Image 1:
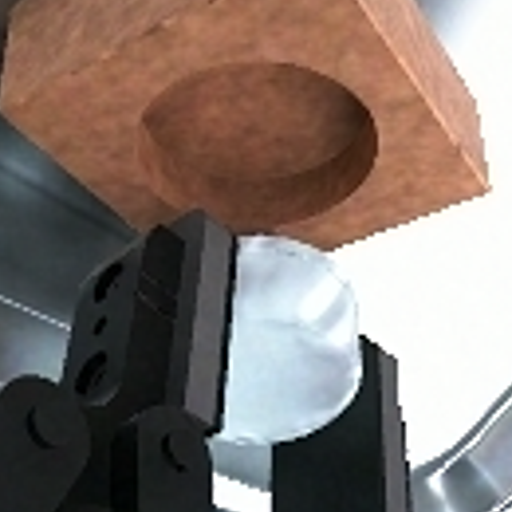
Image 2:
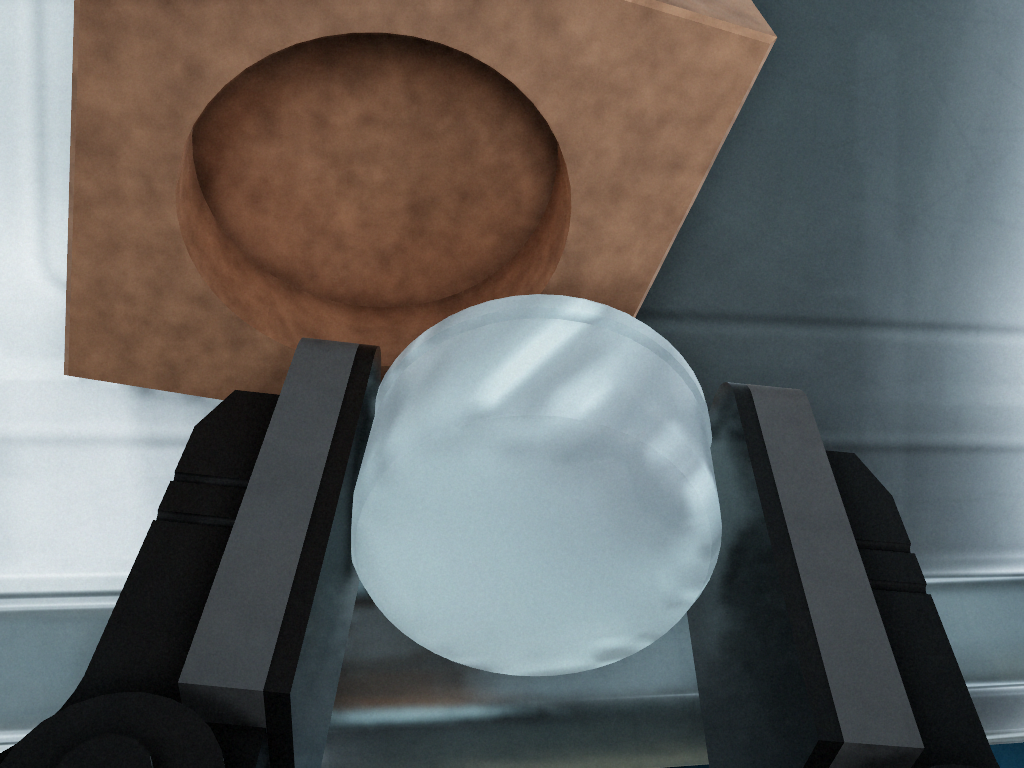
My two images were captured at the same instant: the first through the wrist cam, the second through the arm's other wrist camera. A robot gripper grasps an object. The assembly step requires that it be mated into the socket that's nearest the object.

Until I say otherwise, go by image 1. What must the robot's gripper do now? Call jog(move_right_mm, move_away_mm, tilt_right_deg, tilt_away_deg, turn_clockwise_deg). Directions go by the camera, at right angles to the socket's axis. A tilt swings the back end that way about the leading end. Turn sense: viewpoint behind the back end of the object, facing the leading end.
jog(0.1, -21.4, -1, 10, 0)
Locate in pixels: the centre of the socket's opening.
(255, 152)
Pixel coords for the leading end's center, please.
(257, 307)
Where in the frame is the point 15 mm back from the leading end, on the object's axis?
(259, 379)
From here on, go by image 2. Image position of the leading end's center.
(538, 436)
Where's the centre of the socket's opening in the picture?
(378, 221)
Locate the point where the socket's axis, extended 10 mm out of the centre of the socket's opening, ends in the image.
(377, 284)
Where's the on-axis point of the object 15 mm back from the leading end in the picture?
(539, 545)
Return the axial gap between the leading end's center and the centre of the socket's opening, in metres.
0.0139 m
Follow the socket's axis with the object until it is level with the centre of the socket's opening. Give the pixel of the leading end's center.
(524, 343)
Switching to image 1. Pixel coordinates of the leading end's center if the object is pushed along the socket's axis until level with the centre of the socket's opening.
(256, 239)
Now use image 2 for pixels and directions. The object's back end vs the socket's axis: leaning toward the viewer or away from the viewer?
toward
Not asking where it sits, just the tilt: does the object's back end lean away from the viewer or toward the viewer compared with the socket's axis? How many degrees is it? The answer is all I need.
toward, 9°
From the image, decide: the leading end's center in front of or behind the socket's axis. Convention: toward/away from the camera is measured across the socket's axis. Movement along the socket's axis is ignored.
behind
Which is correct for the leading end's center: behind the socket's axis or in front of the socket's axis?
behind
